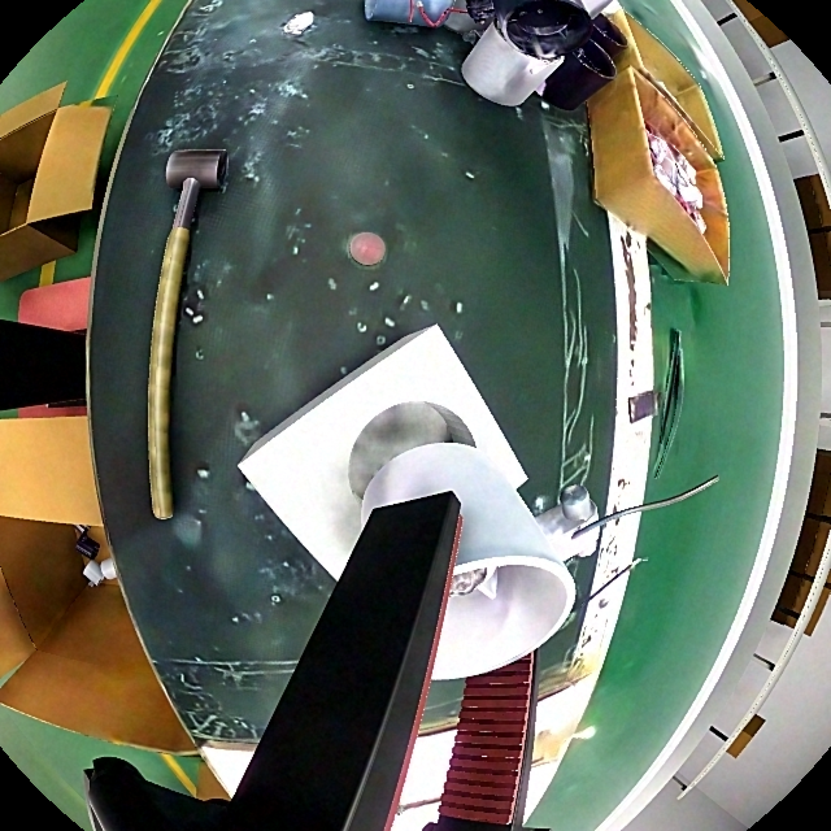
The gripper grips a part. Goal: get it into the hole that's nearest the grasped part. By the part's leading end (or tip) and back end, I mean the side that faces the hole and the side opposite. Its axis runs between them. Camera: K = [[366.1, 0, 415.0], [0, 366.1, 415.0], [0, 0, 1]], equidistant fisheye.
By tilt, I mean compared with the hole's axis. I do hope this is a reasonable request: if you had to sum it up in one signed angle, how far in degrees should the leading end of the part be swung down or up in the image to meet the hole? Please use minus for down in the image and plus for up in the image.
-17°
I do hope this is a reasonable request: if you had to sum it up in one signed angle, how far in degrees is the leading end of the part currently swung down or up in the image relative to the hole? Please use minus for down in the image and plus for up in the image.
+17°
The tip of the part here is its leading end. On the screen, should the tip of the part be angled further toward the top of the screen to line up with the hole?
No
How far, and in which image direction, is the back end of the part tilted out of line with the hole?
8° to the left
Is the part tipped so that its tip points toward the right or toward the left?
Its tip points toward the right.
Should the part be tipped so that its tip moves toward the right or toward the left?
Its tip should move toward the left.
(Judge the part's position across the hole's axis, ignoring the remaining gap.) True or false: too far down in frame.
True
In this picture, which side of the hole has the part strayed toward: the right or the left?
It has strayed toward the right.
